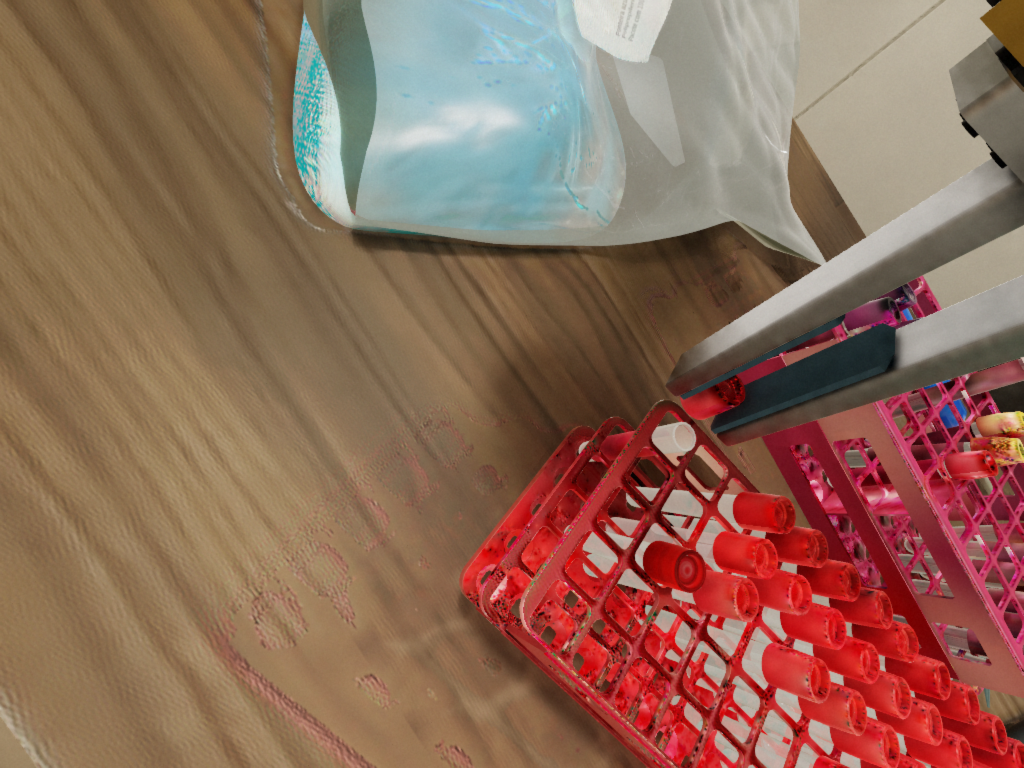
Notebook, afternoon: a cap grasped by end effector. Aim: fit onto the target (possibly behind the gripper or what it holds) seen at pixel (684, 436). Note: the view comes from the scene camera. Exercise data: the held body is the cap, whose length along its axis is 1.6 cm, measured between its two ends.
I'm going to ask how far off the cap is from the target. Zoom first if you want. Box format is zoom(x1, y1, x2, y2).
zoom(620, 340, 780, 500)
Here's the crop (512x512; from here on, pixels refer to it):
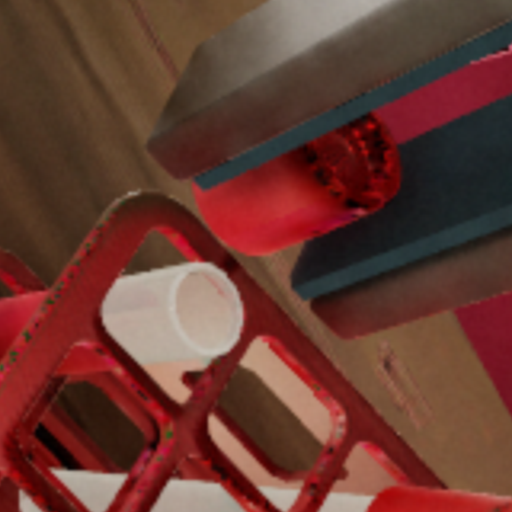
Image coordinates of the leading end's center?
(238, 196)
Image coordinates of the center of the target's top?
(207, 308)
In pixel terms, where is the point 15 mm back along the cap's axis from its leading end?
(345, 151)
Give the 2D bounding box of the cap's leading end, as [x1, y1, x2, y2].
[189, 138, 287, 256]
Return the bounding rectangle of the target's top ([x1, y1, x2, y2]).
[169, 261, 244, 357]
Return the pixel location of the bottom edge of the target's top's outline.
(219, 356)
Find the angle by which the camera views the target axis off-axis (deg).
44°
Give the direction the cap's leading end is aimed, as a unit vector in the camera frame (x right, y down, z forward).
[-0.40, 0.35, 0.84]
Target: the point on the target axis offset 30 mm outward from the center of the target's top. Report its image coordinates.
(426, 274)
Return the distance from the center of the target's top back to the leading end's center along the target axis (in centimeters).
0.80 cm
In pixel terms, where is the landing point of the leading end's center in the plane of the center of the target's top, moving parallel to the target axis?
(189, 209)
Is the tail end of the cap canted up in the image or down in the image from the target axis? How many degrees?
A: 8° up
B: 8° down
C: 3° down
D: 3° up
A
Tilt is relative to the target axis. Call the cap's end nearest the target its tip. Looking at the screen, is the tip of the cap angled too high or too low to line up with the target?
Too low
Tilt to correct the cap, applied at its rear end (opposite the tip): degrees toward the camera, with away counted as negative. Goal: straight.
4°
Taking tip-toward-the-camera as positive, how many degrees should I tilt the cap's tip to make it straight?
-4 degrees
